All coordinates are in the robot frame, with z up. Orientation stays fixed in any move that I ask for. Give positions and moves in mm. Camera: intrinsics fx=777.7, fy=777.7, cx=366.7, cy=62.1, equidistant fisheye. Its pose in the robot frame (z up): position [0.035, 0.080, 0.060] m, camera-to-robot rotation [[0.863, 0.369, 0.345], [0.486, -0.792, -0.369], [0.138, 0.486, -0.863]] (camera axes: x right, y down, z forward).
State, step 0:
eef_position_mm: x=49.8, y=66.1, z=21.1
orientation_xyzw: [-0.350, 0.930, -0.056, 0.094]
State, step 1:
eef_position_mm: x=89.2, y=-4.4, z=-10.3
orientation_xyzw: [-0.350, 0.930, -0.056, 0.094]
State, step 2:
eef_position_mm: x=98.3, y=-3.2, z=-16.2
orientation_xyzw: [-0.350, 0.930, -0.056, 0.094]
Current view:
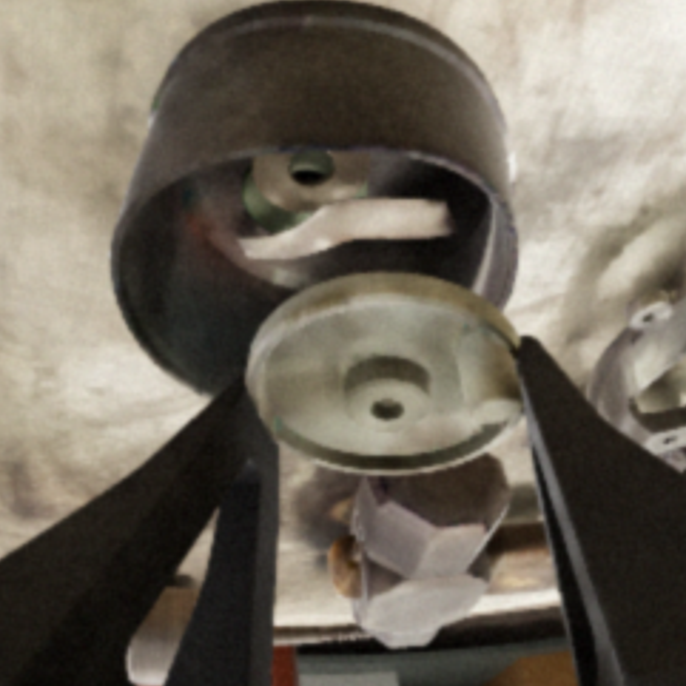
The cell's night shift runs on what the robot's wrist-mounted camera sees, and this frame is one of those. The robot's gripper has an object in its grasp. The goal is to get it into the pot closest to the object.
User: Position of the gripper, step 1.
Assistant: x=89.2, y=-4.4, z=-10.3
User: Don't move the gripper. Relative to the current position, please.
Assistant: x=0.0, y=0.0, z=0.0
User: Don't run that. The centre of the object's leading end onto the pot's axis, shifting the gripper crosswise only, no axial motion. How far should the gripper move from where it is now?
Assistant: x=-8.3, y=-5.4, z=0.0
